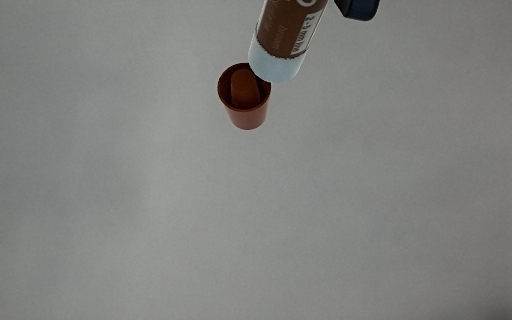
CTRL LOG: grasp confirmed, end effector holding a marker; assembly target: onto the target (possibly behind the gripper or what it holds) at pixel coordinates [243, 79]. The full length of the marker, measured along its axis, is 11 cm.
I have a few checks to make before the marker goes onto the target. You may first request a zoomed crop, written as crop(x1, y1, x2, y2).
crop(180, 0, 330, 150)
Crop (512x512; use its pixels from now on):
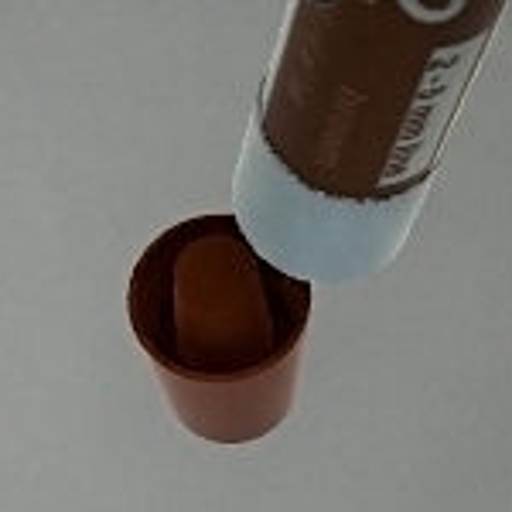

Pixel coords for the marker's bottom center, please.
(320,206)

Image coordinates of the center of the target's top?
(215,272)

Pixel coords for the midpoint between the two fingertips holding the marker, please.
(434,4)

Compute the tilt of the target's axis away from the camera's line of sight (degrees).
26

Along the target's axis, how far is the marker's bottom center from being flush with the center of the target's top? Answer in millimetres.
6.5 mm

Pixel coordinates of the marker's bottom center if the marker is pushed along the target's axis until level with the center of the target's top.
(321,236)

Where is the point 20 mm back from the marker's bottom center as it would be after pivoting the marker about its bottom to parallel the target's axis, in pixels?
(316,100)

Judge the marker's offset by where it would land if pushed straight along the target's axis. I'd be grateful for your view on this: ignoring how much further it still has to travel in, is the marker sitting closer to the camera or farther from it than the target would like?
farther

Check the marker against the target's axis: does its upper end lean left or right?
right

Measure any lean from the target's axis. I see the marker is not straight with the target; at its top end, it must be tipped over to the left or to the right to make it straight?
It must be tipped to the left.
